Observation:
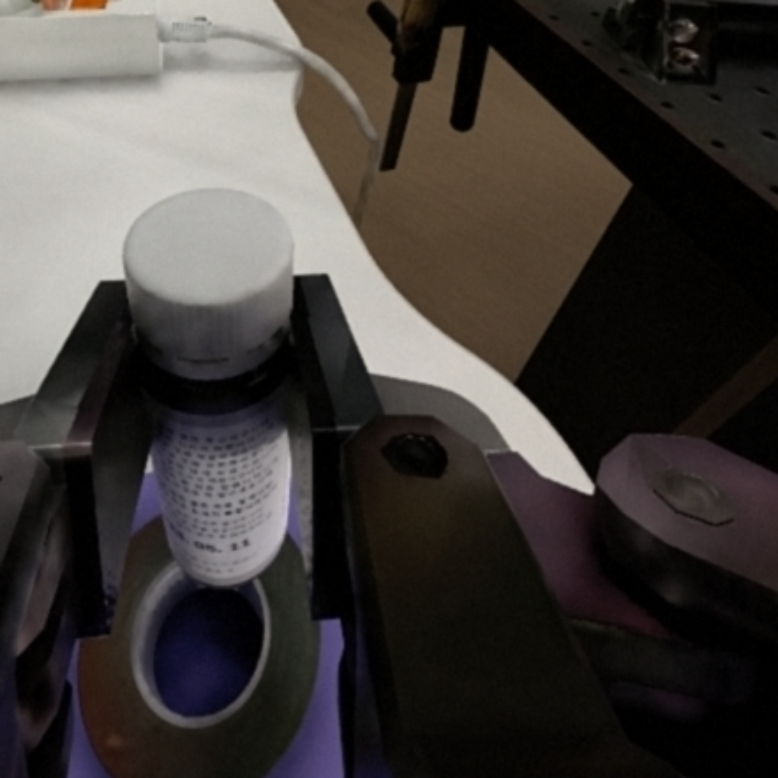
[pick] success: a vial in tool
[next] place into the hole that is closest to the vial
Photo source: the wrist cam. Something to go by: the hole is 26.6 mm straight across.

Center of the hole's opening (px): (201, 630)
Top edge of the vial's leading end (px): (232, 463)

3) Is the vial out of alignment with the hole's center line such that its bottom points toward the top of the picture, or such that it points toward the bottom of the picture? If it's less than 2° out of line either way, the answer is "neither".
Down

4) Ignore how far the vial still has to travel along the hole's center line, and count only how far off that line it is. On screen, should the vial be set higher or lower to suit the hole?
lower

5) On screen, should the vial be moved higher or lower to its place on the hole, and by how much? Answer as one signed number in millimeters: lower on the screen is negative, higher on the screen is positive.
-12.5 mm
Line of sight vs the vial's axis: 22°
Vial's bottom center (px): (228, 522)
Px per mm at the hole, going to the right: 4.7

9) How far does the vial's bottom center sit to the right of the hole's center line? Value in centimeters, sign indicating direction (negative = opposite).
0.56
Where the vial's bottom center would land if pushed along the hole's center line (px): (231, 561)
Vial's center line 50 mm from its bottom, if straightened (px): (216, 403)
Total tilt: 5°
